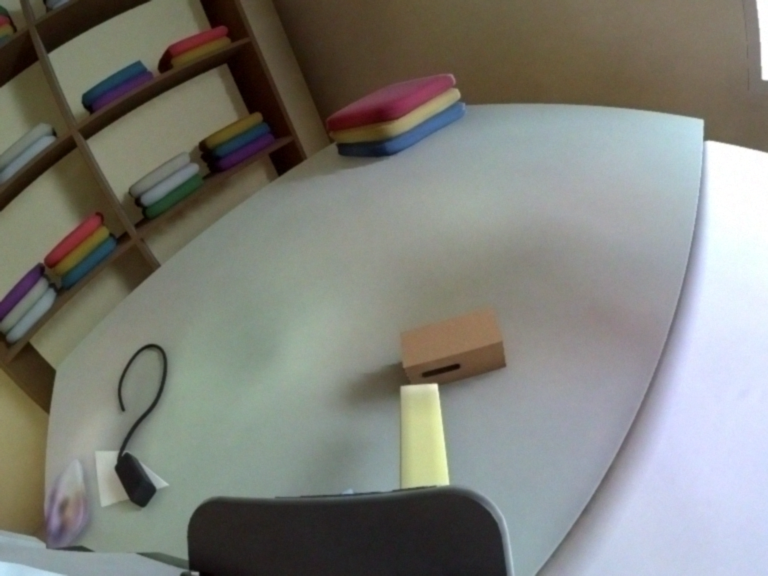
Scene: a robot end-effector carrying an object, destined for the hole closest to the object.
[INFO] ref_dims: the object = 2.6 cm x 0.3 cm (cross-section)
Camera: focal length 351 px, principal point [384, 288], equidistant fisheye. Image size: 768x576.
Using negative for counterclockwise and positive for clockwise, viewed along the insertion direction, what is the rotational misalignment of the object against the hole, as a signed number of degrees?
+13°
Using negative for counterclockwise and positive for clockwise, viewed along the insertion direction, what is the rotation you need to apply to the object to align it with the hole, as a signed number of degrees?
-13°
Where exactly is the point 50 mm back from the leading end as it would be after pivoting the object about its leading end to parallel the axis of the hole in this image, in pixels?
[426, 450]
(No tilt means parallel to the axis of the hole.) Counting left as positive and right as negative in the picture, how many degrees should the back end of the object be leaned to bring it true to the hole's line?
-2°
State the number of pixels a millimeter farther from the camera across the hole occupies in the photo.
0.8
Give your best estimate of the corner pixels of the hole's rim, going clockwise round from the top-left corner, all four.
[420, 373], [459, 362], [461, 368], [422, 378]
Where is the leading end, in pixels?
[418, 386]
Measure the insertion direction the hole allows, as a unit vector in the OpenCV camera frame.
[-0.03, -0.61, 0.79]
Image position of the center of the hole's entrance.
[440, 370]
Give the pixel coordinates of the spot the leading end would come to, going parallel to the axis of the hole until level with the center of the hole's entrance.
[416, 365]
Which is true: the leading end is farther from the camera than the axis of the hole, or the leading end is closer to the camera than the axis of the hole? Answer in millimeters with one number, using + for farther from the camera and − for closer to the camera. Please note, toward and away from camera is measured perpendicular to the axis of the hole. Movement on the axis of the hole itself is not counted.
-11.2
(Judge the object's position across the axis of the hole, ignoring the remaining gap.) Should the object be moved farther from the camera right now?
Yes
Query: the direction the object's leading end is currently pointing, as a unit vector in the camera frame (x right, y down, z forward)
[0.03, -0.44, 0.90]
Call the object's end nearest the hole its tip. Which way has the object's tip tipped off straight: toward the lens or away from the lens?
Away from the lens, by 12°.
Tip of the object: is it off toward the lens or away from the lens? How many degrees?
Away from the lens, 12°
